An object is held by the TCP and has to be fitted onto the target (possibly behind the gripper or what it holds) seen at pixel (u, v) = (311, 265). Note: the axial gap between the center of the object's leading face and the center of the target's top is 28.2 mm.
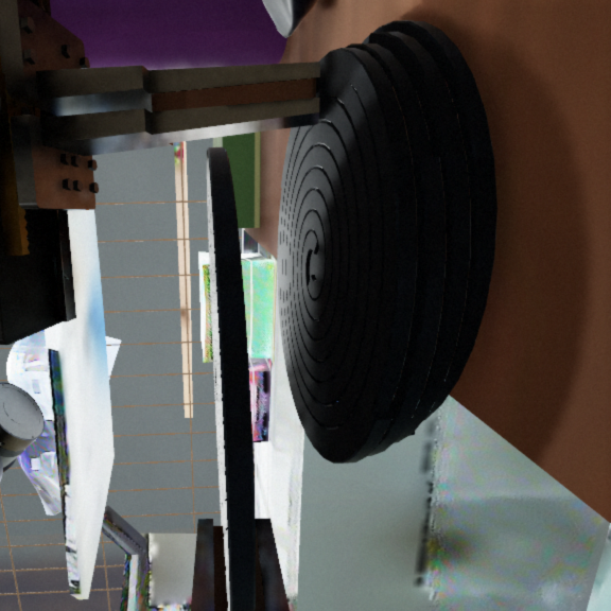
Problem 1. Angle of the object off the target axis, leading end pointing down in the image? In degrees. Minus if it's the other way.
-1

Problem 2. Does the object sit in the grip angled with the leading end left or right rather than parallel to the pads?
right

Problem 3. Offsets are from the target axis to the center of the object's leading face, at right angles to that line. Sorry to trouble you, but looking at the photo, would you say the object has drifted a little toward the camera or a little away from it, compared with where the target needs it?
toward

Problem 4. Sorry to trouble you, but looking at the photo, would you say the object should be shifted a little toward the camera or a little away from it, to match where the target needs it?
away

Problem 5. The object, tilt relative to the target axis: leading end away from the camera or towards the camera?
towards

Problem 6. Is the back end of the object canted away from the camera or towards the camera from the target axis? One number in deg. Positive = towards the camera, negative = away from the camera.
-2
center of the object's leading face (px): (230, 379)
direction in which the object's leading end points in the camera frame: [1.00, -0.04, -0.01]
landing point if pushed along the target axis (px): (333, 375)
